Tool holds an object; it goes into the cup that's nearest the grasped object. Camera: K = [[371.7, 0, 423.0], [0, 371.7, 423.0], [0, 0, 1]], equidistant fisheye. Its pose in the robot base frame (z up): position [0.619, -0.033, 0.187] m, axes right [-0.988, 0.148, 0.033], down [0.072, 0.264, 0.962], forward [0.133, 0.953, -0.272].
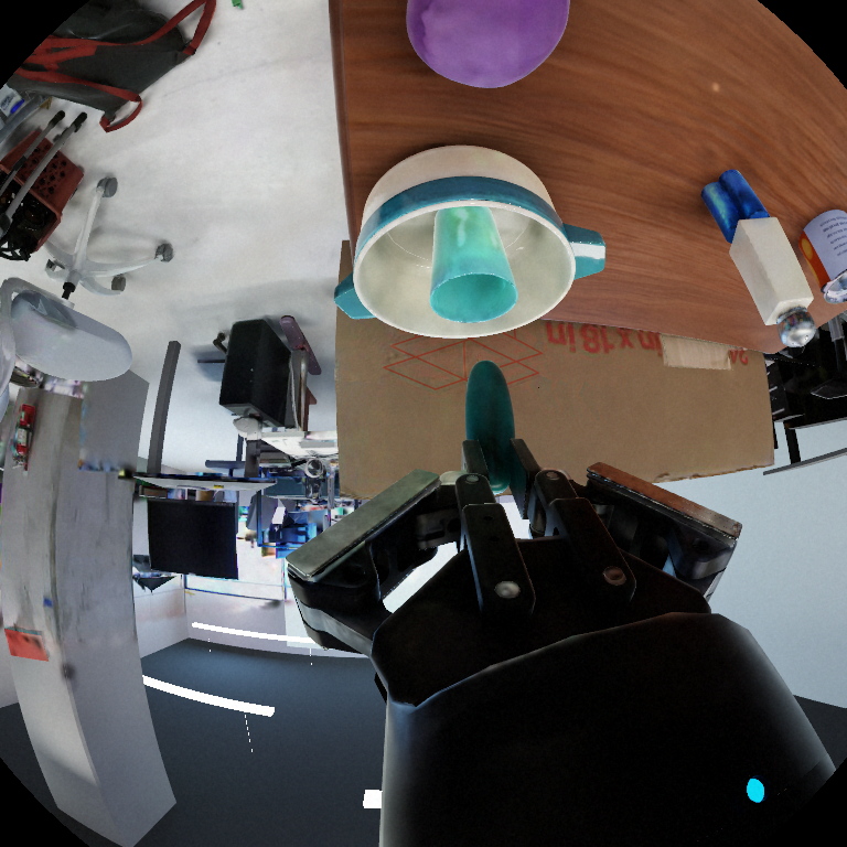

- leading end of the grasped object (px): (484, 363)
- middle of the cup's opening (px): (474, 300)
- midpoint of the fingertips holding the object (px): (492, 458)
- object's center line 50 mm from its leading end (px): (490, 451)
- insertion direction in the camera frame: [-0.03, -0.96, 0.27]
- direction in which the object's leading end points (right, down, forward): [0.02, -0.91, 0.42]
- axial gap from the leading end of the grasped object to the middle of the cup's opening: 33 mm
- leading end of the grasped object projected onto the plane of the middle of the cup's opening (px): (479, 311)
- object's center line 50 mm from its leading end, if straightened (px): (493, 455)

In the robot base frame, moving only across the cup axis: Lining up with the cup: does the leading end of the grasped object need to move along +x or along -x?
+x

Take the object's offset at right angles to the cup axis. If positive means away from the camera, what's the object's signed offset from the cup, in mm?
+12 mm

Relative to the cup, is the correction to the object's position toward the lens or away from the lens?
Toward the lens

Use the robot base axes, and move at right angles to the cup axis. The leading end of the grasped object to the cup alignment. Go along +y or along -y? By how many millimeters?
-y, 12 mm

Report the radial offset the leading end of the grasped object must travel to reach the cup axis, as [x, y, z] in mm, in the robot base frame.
[2.5, -11.9, 0.0]

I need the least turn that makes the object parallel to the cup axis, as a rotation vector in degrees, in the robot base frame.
[-9, -1, 0]

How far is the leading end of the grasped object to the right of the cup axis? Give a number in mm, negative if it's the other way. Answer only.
+2

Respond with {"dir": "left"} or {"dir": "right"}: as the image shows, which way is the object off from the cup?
{"dir": "right"}

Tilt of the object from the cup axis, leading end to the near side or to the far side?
far side

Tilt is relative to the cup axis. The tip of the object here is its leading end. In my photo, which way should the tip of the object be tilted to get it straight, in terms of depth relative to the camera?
Toward the camera

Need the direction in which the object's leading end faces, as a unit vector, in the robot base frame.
[-0.03, 0.16, -0.99]
